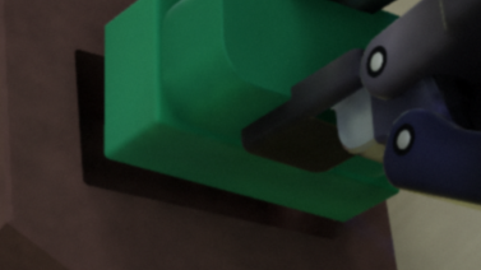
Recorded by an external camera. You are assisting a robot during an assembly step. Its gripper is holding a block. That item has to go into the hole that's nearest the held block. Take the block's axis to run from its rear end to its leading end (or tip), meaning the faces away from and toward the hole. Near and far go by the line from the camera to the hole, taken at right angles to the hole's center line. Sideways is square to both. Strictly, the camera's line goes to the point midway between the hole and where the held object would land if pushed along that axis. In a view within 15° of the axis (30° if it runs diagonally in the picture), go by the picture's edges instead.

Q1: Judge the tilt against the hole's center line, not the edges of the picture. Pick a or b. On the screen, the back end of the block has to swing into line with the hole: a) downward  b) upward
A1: b

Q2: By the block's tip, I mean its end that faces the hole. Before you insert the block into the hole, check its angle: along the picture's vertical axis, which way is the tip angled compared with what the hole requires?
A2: Up

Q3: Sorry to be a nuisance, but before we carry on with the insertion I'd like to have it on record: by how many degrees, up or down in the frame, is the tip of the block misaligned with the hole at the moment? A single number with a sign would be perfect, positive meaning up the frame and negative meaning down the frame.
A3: +5°

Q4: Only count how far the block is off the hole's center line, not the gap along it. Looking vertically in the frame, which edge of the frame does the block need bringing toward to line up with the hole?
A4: The bottom edge

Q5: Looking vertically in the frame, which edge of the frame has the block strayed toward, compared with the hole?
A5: The top edge

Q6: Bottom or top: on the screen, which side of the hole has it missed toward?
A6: top
